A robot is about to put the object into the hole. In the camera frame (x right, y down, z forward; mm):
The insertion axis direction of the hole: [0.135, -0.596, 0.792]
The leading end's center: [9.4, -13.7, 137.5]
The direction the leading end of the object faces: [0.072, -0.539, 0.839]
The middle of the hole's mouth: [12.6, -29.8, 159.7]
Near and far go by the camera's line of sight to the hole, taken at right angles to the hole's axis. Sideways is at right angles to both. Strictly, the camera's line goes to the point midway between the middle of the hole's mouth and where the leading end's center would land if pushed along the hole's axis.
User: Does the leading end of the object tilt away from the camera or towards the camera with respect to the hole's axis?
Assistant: Away
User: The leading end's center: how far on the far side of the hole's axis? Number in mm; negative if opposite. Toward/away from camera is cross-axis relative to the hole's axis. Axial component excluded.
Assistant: -0.5
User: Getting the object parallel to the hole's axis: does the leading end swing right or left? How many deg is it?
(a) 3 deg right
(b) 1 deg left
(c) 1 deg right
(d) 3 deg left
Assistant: a
